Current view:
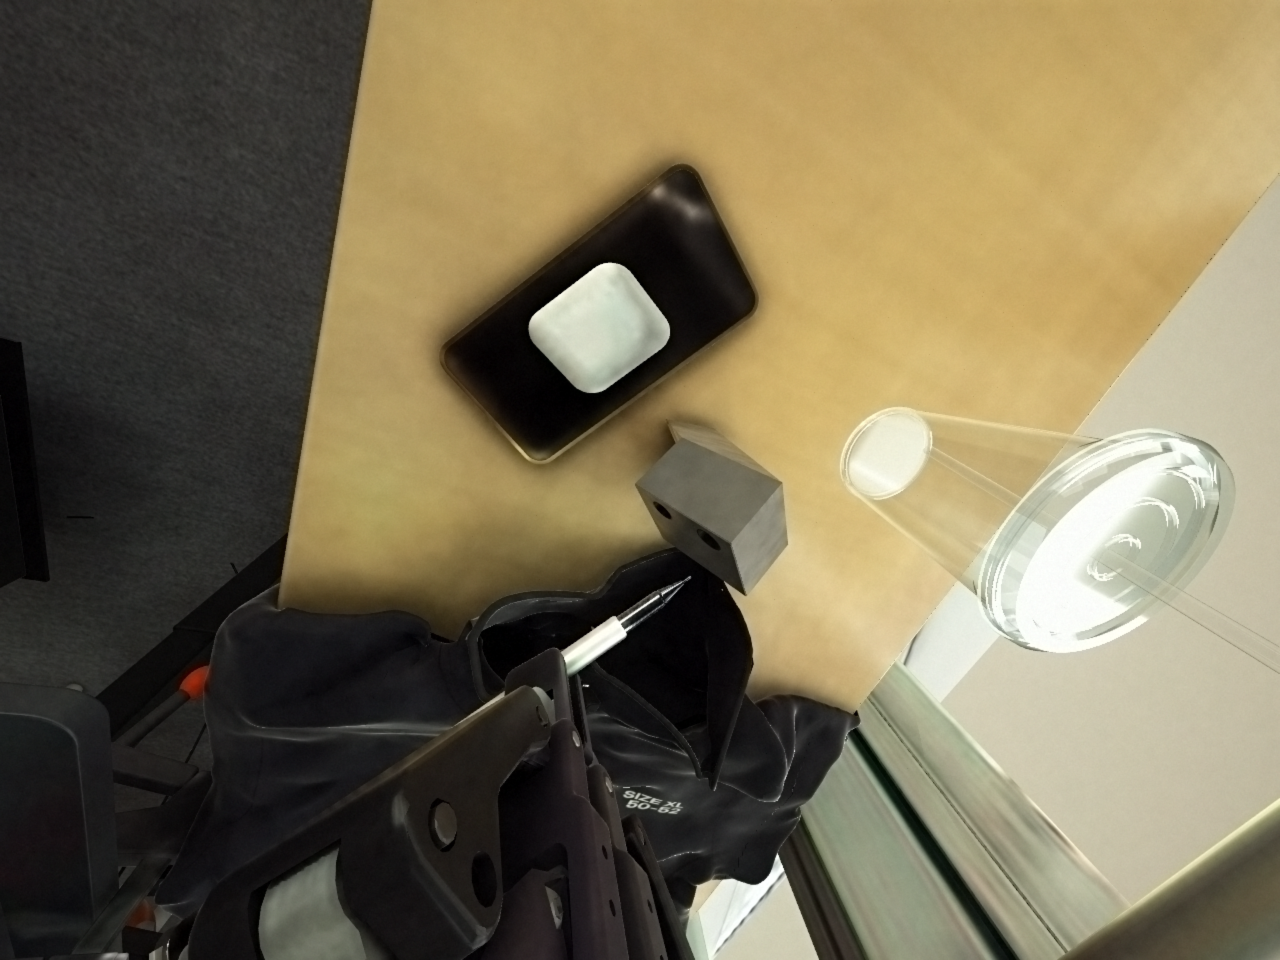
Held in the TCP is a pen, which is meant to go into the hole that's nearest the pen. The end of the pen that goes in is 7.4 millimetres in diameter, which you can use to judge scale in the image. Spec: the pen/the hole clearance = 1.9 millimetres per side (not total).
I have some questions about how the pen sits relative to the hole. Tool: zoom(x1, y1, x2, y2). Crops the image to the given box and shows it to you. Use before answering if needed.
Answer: zoom(610, 480, 780, 650)
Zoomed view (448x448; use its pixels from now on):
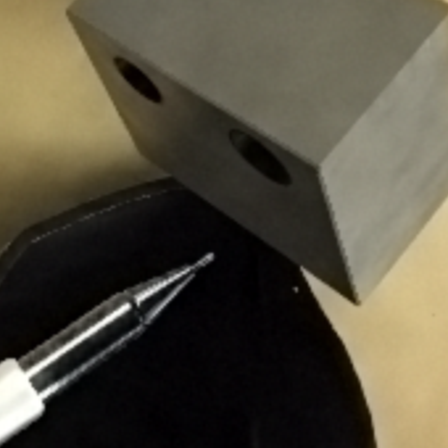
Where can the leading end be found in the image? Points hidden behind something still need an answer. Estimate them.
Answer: (212, 255)
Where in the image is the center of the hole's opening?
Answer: (259, 157)
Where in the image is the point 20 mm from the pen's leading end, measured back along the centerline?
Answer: (108, 328)
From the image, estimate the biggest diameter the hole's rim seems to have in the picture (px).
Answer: 72
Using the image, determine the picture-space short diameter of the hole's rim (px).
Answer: 21
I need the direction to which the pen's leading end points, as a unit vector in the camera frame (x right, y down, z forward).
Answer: [0.83, -0.51, 0.23]
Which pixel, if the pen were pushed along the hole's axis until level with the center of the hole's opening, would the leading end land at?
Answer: (273, 183)
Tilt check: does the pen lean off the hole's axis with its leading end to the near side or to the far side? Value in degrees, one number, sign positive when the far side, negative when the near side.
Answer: 1
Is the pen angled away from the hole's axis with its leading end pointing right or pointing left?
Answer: Right
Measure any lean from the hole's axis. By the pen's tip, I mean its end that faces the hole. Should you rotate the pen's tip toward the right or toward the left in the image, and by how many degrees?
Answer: Toward the left, 13°
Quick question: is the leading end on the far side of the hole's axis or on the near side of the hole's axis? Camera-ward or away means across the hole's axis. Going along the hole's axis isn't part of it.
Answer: Far side
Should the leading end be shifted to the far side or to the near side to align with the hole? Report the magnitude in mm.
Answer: 5.6 mm to the near side
